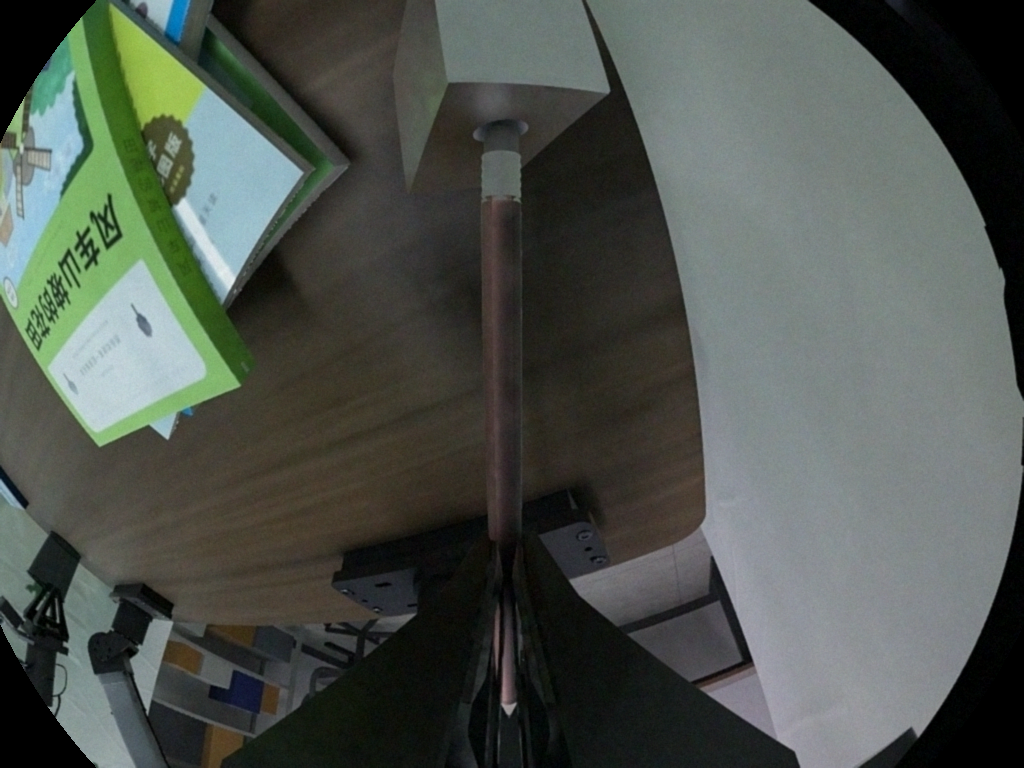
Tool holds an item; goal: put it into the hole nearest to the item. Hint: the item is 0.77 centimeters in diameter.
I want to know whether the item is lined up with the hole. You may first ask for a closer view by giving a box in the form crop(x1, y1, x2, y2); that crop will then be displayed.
crop(400, 50, 610, 260)
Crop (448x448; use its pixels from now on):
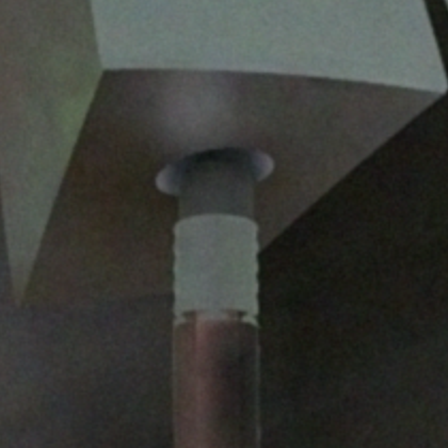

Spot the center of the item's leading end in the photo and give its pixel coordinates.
x=215, y=171

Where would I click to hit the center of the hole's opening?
x=214, y=173

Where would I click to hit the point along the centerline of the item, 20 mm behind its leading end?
x=216, y=370

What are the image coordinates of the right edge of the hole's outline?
x=273, y=164

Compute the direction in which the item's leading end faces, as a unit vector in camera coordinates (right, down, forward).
[-0.01, -0.97, -0.24]

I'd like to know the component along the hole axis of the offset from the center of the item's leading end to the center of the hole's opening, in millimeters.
0.7 mm

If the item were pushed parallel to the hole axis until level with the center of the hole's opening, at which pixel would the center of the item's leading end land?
x=214, y=164

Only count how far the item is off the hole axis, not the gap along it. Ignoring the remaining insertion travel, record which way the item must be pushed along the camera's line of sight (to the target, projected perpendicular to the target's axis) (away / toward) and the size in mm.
Away, 2.2 mm

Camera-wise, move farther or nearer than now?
Farther

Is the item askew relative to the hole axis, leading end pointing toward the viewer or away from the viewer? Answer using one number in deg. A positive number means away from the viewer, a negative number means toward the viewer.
-1

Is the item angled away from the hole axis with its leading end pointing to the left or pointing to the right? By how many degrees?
right, 9°

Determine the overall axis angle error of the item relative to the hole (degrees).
9°
